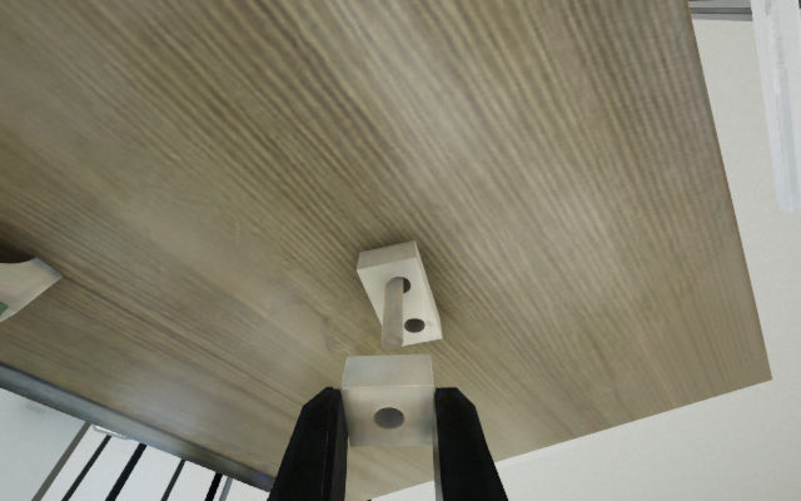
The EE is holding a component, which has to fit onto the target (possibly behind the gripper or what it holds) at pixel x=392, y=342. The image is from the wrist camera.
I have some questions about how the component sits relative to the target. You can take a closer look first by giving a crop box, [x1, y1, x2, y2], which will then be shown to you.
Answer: [310, 280, 470, 440]
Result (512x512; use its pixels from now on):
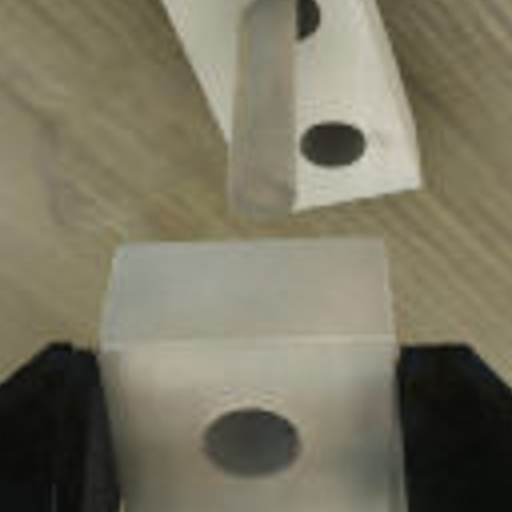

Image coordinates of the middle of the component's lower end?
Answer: (255, 332)

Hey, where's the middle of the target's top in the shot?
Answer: (261, 199)

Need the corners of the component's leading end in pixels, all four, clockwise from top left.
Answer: (115, 240), (383, 232), (382, 416), (139, 423)

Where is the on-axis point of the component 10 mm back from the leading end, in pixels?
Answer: (253, 404)

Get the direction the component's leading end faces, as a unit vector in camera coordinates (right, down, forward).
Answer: [-0.01, -0.42, 0.91]

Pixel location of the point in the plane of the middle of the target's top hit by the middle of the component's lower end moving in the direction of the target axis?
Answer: (259, 219)

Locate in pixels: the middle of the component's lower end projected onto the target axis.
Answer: (258, 313)

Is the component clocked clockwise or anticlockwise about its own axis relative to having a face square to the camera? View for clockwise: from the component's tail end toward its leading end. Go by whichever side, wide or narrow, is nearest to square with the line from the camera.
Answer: Anticlockwise

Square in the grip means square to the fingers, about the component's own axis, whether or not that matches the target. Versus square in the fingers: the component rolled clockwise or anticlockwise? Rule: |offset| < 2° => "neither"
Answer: neither

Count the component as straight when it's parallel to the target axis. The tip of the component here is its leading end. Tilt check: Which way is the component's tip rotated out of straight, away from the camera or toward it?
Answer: The tip is rotated 11° away from the camera.

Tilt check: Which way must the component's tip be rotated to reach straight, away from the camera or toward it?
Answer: The tip must be rotated 11° toward the camera.

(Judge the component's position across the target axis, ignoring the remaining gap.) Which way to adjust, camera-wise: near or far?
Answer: Near.

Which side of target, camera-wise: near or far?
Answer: Far.
